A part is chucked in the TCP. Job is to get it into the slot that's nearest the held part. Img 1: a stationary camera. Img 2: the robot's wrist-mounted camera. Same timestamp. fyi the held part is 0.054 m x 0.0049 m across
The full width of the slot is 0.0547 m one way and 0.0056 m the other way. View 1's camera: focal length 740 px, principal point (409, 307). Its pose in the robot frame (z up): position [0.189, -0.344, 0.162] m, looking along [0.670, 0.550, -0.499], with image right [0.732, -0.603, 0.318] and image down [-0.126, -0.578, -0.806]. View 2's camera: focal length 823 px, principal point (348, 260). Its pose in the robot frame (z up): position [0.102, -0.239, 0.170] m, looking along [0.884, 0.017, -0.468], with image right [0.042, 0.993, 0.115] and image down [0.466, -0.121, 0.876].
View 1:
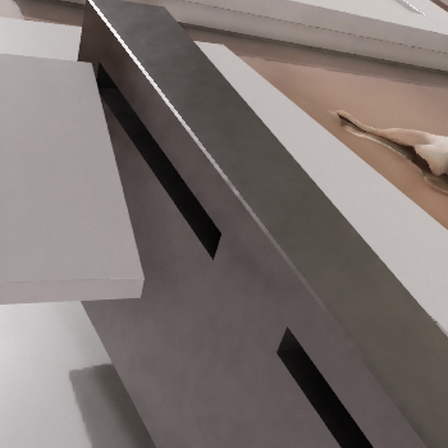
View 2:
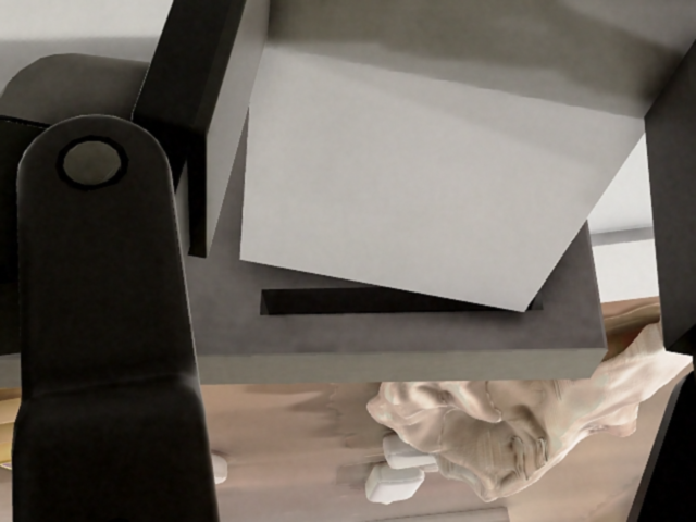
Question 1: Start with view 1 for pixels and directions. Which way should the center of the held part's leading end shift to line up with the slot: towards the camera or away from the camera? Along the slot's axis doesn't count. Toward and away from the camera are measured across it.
Away

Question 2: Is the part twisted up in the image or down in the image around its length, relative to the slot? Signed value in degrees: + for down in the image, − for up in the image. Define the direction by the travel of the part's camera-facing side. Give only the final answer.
+8

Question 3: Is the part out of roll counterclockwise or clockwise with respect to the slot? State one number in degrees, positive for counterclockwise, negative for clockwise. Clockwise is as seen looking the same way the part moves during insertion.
-8

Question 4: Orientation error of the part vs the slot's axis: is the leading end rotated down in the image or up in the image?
Down

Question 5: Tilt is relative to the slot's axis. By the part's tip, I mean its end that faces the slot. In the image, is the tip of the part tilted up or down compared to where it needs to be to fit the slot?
down

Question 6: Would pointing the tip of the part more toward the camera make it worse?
Yes
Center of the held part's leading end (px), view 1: (113, 169)
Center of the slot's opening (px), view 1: (151, 152)
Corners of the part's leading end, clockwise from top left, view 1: (91, 62), (144, 277), (140, 297), (89, 84)
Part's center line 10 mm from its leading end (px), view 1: (49, 166)
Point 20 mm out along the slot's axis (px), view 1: (32, 150)
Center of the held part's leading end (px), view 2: (384, 275)
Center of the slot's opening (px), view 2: (400, 299)
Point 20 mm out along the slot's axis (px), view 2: (401, 250)
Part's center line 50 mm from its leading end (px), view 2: (450, 87)
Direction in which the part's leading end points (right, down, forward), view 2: [-0.14, 0.53, 0.84]
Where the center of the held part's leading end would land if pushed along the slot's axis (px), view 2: (384, 293)
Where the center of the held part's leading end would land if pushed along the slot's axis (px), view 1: (156, 168)
